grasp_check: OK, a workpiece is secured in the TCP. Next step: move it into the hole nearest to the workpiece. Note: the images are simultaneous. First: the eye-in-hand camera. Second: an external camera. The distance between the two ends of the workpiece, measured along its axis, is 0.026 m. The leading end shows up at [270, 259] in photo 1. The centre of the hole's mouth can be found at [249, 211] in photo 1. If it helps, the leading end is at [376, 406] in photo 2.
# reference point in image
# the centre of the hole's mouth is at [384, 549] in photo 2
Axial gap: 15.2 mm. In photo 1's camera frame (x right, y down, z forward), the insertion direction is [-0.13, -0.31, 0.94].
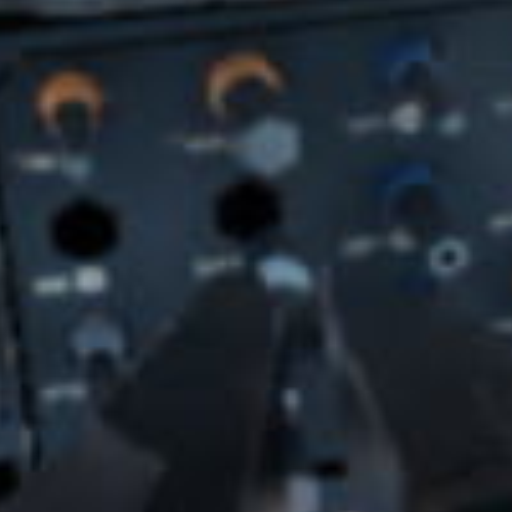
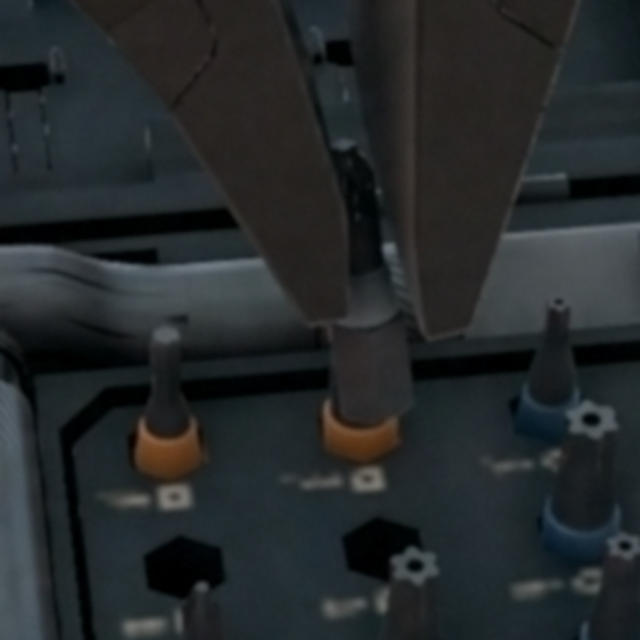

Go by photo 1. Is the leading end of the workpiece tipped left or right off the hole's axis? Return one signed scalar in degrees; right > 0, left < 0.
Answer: +1
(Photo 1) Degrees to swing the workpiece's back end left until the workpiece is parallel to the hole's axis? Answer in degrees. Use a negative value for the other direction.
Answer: -1
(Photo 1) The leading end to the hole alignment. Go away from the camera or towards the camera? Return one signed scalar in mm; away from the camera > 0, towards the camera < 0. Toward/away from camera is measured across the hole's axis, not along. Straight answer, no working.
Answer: +3.2
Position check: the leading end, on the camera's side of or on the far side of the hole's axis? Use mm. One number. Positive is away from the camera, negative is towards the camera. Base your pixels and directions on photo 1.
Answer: -3.2
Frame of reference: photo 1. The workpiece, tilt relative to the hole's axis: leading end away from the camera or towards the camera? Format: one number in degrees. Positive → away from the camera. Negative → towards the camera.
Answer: +16
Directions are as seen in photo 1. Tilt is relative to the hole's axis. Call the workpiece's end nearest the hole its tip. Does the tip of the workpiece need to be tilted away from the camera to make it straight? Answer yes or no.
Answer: no
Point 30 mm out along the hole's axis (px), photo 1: [309, 374]
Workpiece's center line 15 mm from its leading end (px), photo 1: [284, 310]
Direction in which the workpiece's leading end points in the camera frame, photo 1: [-0.02, -0.07, 1.00]
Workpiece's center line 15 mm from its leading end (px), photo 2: [357, 255]
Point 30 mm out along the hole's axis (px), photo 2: [393, 306]
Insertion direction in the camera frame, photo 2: [-0.02, 0.69, 0.72]
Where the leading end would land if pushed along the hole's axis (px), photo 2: [372, 524]
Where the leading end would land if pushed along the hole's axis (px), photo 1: [242, 186]
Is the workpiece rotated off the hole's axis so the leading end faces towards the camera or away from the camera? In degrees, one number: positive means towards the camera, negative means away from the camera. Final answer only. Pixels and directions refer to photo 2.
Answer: +14
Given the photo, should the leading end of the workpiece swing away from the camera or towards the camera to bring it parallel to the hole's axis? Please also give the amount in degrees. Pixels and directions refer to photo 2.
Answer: 14 degrees away
